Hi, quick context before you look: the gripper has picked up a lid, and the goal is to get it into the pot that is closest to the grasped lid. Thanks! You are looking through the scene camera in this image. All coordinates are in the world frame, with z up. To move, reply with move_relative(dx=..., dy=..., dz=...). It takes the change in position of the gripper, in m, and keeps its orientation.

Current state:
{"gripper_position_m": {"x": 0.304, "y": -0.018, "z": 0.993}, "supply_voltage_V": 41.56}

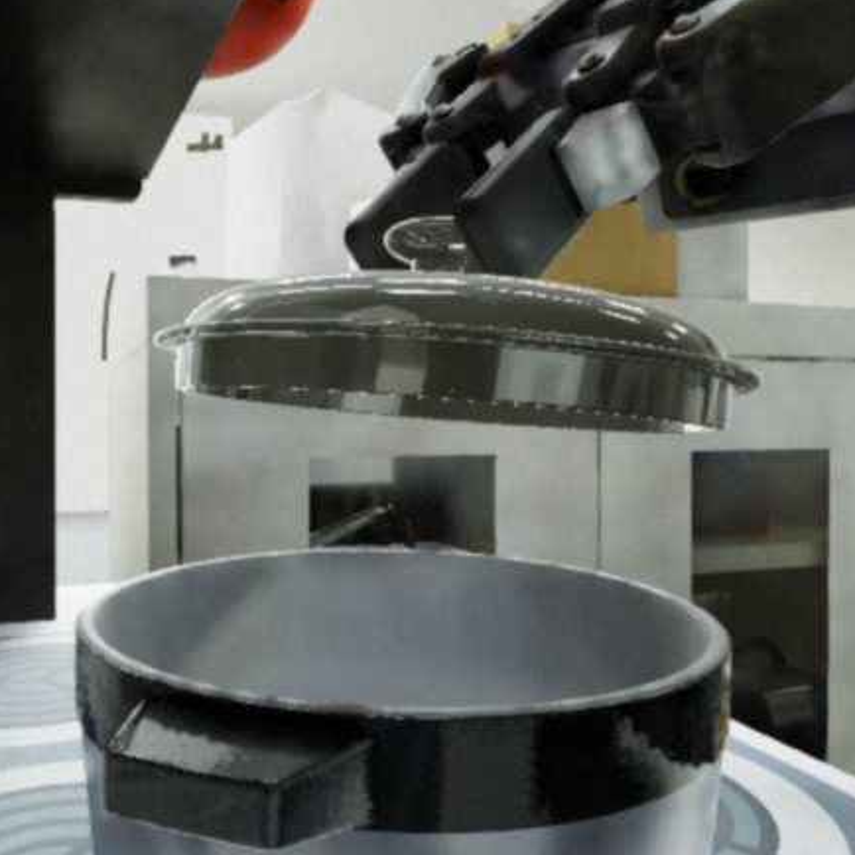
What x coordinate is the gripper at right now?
0.304 m
